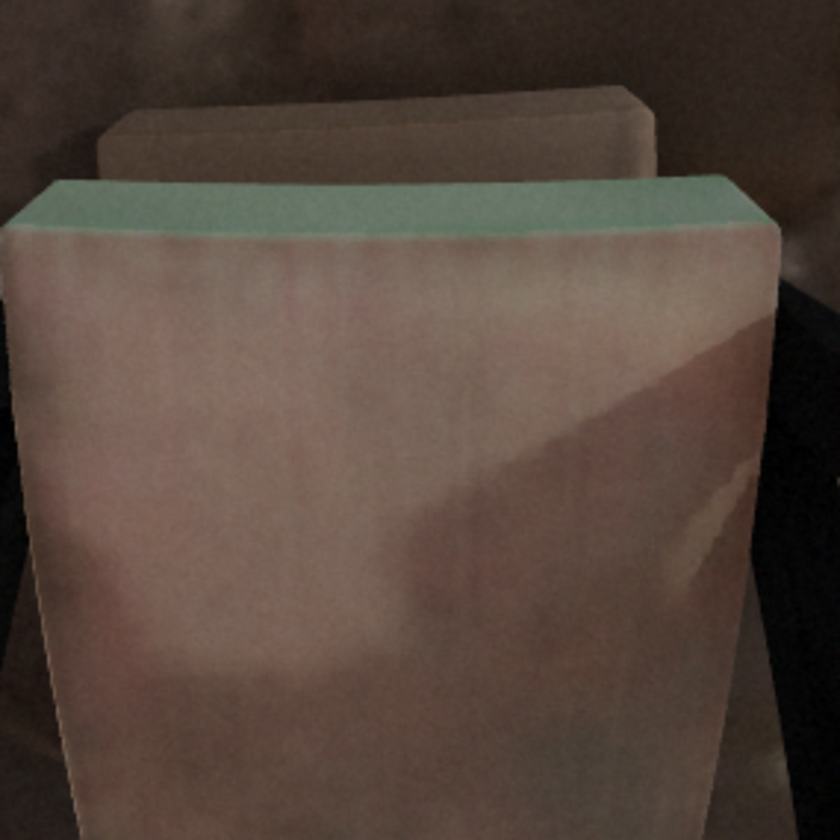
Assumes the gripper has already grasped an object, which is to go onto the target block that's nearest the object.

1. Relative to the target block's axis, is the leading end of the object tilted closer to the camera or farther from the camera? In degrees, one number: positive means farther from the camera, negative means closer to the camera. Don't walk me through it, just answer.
-1
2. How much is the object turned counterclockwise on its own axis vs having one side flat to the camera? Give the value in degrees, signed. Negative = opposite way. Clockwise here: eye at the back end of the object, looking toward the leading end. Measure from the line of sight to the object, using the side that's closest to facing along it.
1
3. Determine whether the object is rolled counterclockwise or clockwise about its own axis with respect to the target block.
Clockwise
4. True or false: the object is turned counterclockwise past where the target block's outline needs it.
False
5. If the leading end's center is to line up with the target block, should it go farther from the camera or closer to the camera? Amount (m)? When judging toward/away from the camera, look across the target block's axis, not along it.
0.0007 m closer
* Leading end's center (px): [391, 541]
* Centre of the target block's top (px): [390, 434]
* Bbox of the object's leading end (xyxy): [48, 172, 733, 786]
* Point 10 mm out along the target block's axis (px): [389, 469]
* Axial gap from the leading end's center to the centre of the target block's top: 0.0262 m
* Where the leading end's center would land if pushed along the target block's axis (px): [393, 438]
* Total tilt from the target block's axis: 1°
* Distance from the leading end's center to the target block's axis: 0.0008 m
